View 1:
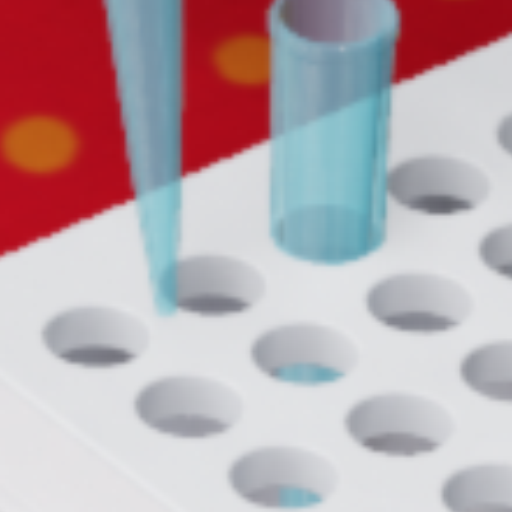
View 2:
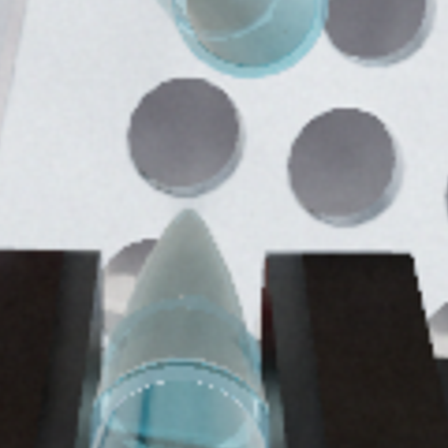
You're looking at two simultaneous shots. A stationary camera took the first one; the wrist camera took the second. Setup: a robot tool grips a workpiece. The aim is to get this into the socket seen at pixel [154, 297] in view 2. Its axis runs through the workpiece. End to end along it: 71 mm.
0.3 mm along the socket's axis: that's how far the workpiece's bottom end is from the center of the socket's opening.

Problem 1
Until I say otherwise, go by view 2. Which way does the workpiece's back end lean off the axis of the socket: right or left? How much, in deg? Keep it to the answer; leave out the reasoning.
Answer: Left, 6°
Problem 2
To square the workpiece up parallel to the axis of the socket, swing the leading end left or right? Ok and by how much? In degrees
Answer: Left, 6°
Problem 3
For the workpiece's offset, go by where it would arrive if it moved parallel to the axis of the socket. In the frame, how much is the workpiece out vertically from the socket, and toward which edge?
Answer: 5 mm, toward the top edge
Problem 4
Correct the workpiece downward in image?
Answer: Yes
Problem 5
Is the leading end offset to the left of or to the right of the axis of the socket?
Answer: Right
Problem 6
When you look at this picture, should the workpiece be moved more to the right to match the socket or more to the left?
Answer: left
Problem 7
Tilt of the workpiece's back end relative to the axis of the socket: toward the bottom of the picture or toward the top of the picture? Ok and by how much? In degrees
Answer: 0°
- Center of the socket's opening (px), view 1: (97,334)
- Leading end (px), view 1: (166,312)
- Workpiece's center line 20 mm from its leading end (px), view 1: (149,70)
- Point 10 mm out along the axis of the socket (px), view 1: (99,219)
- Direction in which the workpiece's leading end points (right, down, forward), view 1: [0.04, 0.84, 0.54]
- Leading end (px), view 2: (188,219)
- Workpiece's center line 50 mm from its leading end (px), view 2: (182,372)
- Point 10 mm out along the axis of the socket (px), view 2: (168,325)
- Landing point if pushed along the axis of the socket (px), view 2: (187,218)
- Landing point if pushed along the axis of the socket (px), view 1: (166,315)
